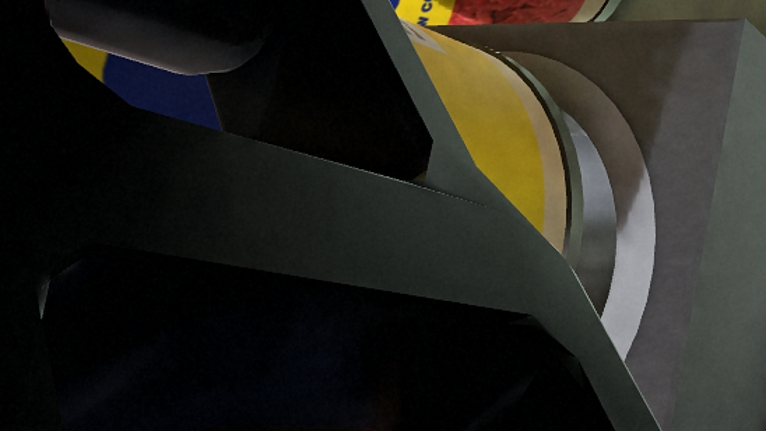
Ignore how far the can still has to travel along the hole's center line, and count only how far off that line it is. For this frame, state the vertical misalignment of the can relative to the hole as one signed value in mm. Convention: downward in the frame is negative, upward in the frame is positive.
+3 mm

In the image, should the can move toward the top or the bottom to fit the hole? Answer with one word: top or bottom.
bottom

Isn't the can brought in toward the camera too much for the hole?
No

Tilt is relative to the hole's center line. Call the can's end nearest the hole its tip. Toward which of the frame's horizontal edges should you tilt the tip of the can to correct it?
Toward the bottom edge

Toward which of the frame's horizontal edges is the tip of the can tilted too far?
Toward the top edge

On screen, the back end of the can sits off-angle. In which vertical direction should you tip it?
Up
